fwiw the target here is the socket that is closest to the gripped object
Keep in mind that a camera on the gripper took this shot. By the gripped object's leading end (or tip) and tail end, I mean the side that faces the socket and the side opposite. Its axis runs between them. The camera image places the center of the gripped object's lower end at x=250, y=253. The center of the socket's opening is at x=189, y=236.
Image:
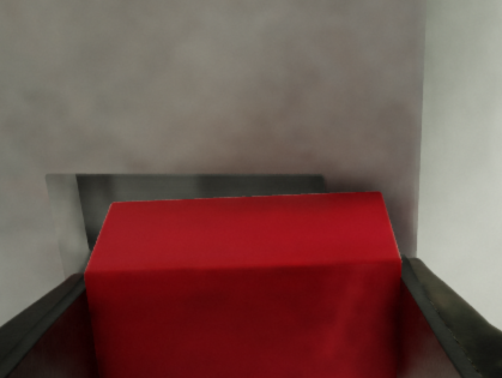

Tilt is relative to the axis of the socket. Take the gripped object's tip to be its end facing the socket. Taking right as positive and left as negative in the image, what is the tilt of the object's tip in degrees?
-4°

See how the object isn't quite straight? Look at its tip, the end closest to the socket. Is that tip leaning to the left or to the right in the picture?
Left

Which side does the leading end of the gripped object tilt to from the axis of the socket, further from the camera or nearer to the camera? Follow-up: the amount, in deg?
Further, 5 deg

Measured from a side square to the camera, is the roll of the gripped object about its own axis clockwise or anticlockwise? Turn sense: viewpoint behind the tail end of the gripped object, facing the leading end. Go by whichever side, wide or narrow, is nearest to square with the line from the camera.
Anticlockwise
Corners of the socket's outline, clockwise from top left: x=44, y=173, x=324, y=173, x=326, y=296, x=67, y=293
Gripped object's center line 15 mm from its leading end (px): x=248, y=297
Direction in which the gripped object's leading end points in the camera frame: [-0.04, -0.40, 0.92]
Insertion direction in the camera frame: [0.06, -0.46, 0.89]
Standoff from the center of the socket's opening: 4.0 mm
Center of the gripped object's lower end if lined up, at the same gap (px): x=185, y=248
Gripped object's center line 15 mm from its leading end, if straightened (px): x=240, y=302
